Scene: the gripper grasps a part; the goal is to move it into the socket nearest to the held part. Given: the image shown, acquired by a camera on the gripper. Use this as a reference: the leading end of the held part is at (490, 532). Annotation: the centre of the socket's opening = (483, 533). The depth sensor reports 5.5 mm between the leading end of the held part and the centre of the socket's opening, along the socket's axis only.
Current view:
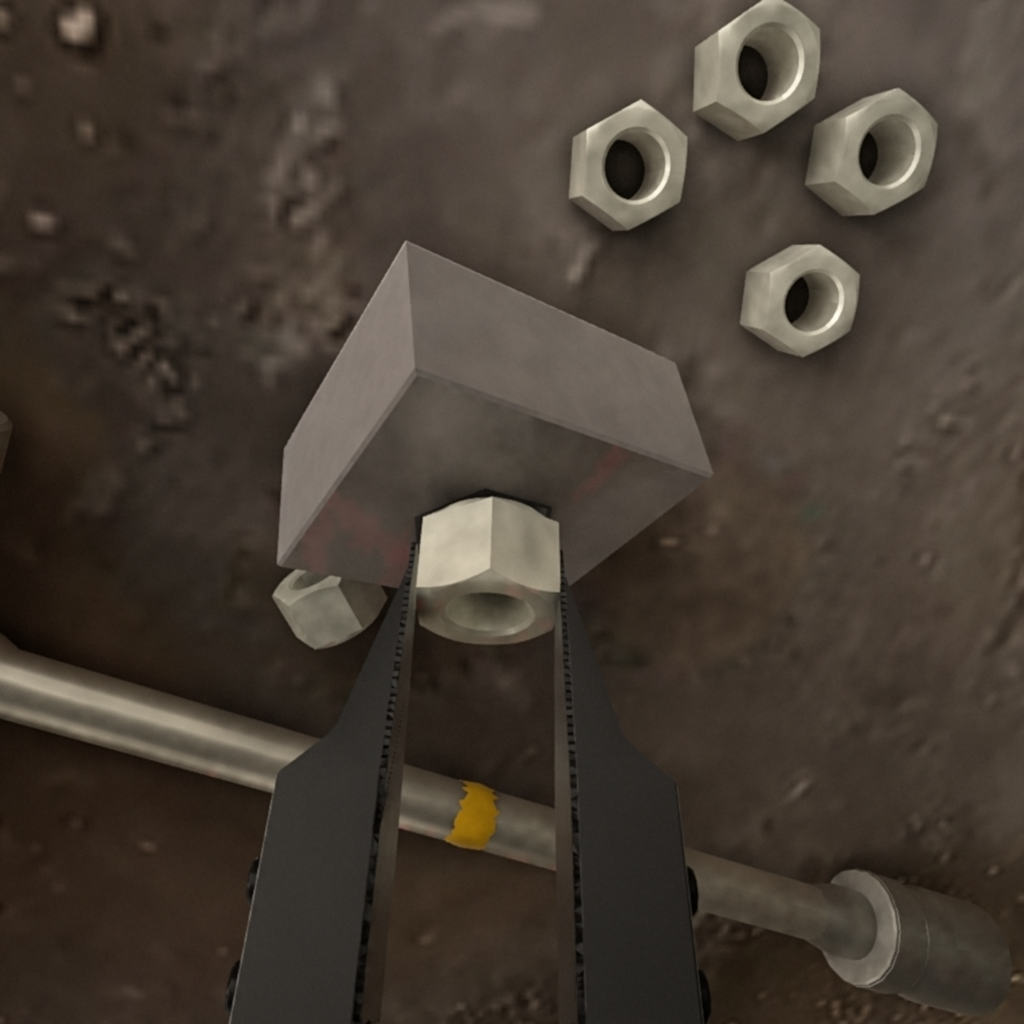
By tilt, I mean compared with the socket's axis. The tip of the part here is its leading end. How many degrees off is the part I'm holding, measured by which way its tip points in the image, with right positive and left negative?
8°
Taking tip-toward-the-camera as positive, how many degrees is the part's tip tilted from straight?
-2 degrees
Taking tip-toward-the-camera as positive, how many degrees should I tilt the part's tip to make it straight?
2 degrees
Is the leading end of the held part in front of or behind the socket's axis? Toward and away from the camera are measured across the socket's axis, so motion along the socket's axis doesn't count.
In front
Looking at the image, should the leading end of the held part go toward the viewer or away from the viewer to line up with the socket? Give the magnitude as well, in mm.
8.6 mm away
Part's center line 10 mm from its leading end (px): (488, 590)
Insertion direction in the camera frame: [-0.12, -0.82, 0.55]
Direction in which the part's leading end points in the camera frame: [0.01, -0.82, 0.58]
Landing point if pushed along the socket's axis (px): (486, 503)
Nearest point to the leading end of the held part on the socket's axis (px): (486, 562)
